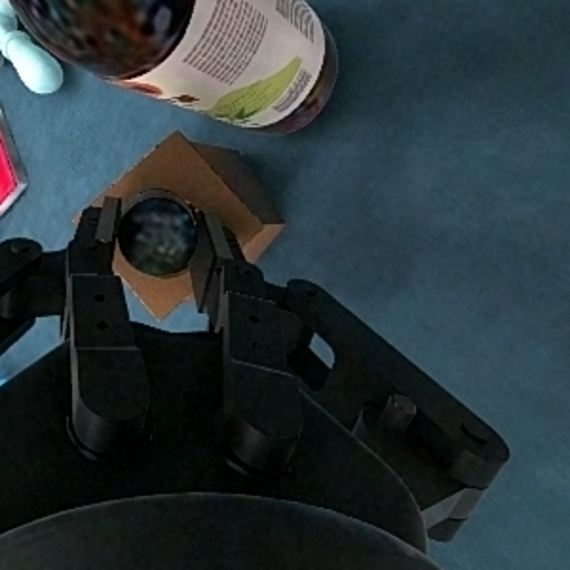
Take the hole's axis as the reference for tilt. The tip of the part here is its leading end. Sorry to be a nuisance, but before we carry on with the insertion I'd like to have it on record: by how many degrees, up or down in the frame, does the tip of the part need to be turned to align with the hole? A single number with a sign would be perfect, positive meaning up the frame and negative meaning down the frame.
-14.6°

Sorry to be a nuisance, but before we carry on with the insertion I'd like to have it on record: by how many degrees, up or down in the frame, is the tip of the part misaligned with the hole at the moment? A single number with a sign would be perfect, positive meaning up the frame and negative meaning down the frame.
+14.6°

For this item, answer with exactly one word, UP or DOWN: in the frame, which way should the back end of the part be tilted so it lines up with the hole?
UP

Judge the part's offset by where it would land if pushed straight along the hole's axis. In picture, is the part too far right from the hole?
No

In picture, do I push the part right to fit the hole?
Yes

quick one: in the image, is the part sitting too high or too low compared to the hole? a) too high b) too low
a
